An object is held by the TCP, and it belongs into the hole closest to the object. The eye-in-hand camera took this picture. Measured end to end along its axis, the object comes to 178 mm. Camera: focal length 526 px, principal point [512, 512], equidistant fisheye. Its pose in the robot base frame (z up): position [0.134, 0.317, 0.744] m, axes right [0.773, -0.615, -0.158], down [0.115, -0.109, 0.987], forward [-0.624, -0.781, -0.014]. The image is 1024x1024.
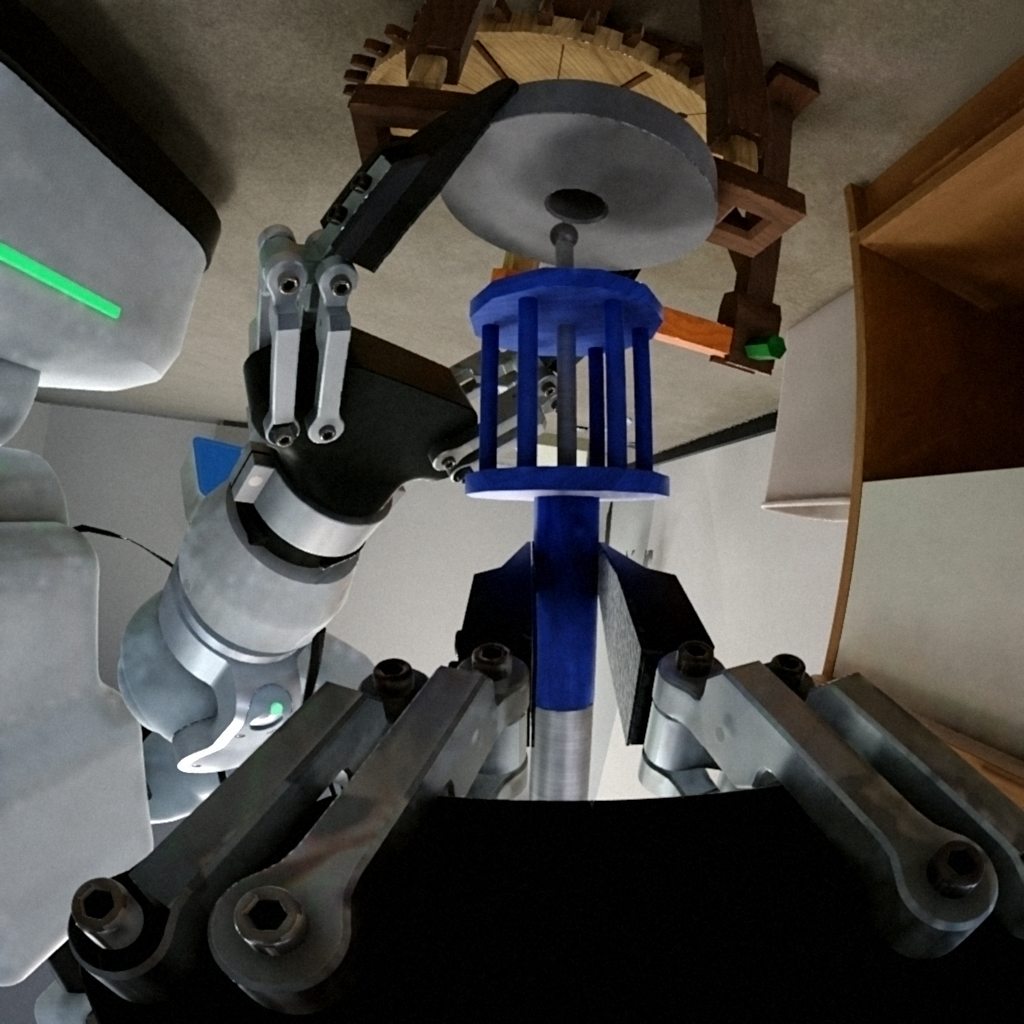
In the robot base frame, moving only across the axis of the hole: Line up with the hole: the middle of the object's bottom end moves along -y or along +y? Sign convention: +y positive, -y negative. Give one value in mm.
-3
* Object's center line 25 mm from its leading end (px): [565, 303]
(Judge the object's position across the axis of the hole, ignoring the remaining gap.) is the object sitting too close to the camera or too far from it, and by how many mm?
too close to the camera, 2 mm
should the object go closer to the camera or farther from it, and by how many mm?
farther from the camera, 2 mm
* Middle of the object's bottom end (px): [563, 224]
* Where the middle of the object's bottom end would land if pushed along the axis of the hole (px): [567, 202]
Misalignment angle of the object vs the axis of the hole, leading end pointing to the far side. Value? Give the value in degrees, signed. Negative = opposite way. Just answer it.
0.3
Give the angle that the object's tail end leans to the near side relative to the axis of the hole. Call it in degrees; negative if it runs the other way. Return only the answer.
0.3
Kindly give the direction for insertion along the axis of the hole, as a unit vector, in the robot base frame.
[0.00, 0.00, -1.00]
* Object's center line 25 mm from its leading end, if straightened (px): [551, 302]
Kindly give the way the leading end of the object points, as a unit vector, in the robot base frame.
[-0.12, 0.08, -0.99]
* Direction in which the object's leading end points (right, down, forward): [0.01, -1.00, 0.02]
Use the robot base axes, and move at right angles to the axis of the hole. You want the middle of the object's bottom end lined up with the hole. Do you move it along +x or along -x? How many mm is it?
1 mm +x
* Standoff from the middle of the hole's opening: 8 mm
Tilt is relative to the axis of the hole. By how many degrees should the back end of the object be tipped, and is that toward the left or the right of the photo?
8.4°, toward the left.
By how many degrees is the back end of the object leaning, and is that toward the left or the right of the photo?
8.4°, toward the right.
